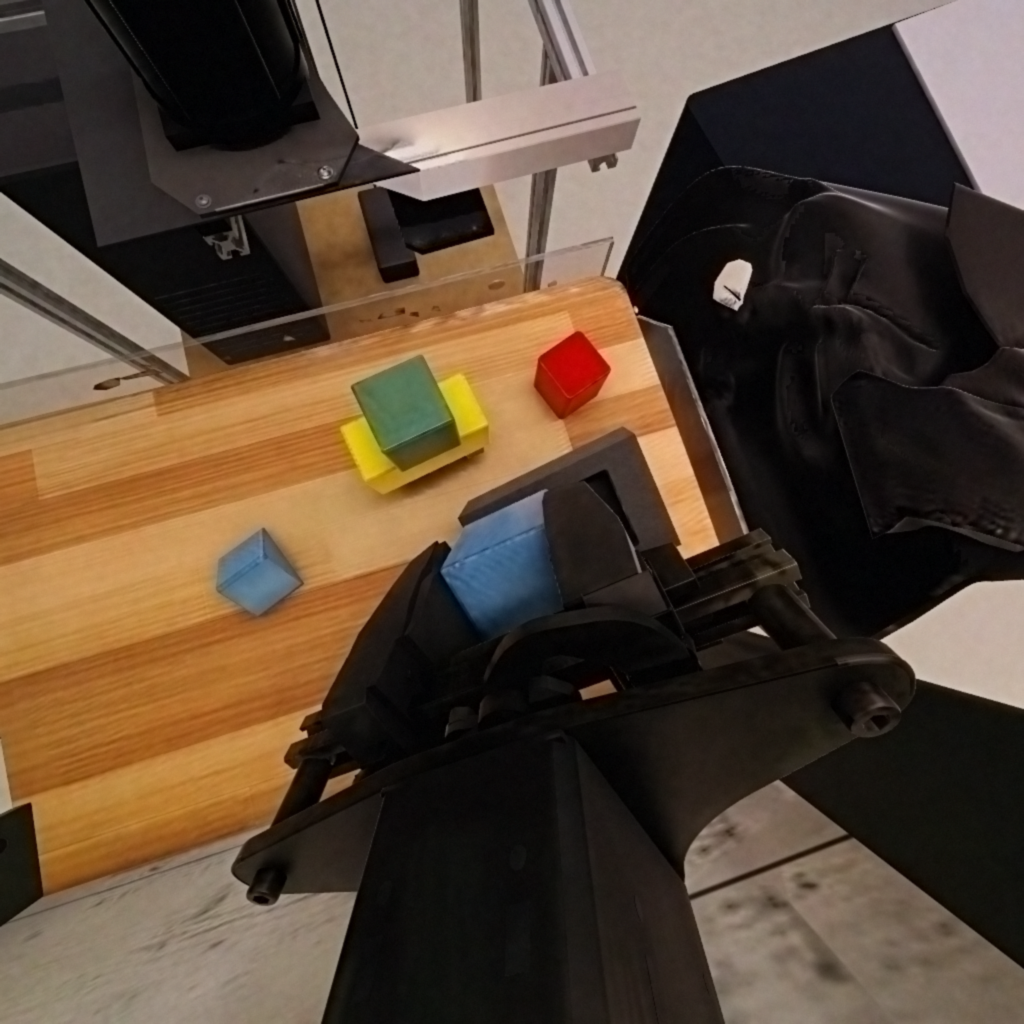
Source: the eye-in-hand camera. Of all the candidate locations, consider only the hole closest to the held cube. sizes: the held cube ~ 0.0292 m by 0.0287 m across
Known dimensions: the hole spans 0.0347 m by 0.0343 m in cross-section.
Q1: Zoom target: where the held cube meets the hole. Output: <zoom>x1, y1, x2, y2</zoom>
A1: <zoom>330, 330, 740, 740</zoom>
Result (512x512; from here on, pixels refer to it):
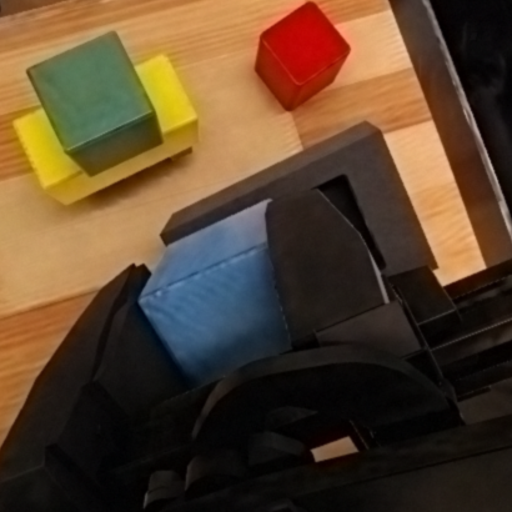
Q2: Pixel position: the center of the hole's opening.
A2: (316,243)
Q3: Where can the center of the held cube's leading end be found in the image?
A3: (243,270)
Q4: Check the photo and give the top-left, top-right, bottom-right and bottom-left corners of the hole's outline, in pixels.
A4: (243,220), (345,172), (388,267), (289,308)
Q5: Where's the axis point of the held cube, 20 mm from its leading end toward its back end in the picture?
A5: (237,308)
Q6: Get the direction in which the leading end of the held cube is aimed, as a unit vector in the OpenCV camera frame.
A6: [0.09, -0.33, 0.94]
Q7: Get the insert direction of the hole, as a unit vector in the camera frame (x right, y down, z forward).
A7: [0.08, -0.31, 0.95]
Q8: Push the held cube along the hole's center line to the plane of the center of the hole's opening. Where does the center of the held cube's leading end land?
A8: (249,224)
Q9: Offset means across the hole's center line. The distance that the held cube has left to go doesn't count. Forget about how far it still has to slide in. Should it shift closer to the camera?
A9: No
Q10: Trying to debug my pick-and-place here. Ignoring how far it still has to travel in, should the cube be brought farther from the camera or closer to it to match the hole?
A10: Farther
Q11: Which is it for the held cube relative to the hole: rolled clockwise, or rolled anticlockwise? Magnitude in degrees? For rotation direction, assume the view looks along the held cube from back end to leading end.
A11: 1° clockwise
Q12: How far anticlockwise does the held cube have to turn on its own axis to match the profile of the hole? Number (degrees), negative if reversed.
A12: 1
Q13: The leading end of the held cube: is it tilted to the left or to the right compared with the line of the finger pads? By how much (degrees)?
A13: 0°
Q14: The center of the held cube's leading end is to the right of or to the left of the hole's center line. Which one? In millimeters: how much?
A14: 21 mm left
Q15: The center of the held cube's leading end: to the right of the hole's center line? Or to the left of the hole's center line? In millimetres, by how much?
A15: 21 mm left
